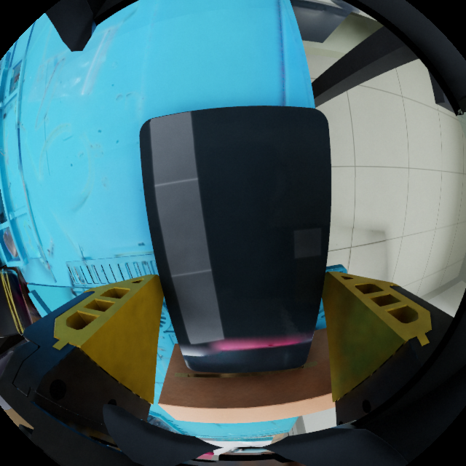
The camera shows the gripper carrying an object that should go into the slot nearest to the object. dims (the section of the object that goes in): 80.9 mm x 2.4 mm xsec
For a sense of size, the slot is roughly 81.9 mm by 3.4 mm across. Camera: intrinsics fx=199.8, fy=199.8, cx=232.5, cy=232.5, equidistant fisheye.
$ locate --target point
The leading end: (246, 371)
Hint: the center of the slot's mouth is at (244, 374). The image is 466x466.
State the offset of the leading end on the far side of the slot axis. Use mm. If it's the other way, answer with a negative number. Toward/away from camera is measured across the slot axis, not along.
0

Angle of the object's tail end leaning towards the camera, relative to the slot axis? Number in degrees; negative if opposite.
-3

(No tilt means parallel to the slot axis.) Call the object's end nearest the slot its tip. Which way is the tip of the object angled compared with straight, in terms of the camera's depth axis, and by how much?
Toward the camera, 3°

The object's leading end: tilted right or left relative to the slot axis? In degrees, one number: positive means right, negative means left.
-5

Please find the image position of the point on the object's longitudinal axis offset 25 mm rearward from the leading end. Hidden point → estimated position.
(245, 350)

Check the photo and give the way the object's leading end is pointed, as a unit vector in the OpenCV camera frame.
[0.06, 0.96, 0.28]

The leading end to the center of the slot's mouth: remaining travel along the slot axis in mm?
3 mm

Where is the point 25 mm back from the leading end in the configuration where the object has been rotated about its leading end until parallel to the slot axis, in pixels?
(242, 352)

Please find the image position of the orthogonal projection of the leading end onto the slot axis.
(244, 372)

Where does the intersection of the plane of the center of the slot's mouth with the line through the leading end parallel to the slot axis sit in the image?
(246, 373)
